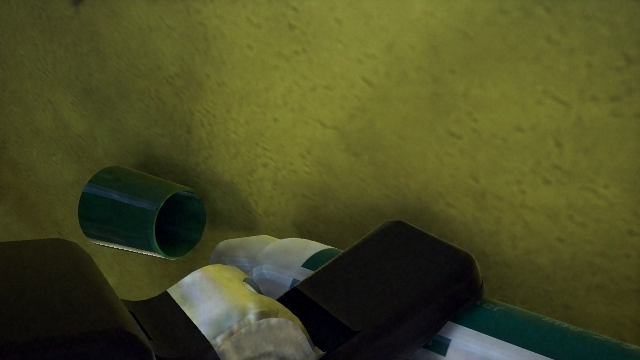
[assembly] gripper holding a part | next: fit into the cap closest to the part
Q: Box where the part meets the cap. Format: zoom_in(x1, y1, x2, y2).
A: zoom_in(60, 100, 290, 330)
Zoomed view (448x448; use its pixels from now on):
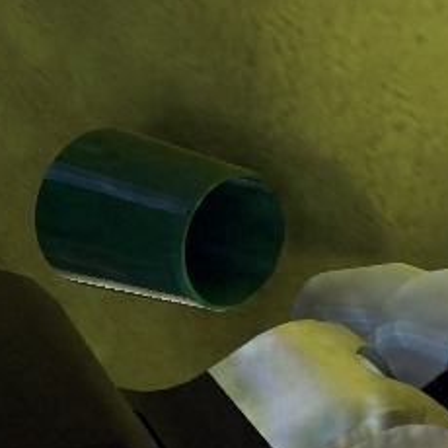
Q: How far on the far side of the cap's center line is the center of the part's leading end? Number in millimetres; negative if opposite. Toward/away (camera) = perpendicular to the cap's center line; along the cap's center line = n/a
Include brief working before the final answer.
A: Leading end at [323, 309], cap at [235, 241]
Gap along the axis ≈ 15.1 mm
Pushed straight in, it lands at [221, 280]
Its miss has a component of 2.3 px toward the camera
Scale that way ≈ 6.44 px/mm
Offset = 2.3 / 6.44 = 0.4 mm
Answer: -0.4
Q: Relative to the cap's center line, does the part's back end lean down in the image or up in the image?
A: down
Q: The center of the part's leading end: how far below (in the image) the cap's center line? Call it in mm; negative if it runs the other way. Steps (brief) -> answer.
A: Leading end at [323, 309], cap at [235, 241]
Gap along the axis ≈ 15.1 mm
Pushed straight in, it lands at [221, 280]
Its miss has a component of 41.1 px down in the image
Scale that way ≈ 9.17 px/mm
Offset = 41.1 / 9.17 = 4.5 mm
Answer: 4.5
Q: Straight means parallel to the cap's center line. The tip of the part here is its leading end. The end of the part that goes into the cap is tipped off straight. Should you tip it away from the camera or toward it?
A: toward
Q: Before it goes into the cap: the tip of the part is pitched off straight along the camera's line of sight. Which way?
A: Away from the lens
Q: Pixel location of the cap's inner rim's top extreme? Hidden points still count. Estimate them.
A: [254, 177]
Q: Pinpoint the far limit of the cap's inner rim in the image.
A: [278, 254]
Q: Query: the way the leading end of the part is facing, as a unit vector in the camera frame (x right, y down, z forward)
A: [-0.70, -0.17, 0.69]
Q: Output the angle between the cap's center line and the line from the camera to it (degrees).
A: 46 degrees
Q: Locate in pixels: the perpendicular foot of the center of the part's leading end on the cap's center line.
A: [337, 268]
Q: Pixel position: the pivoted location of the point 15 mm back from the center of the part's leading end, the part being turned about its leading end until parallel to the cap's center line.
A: [436, 342]
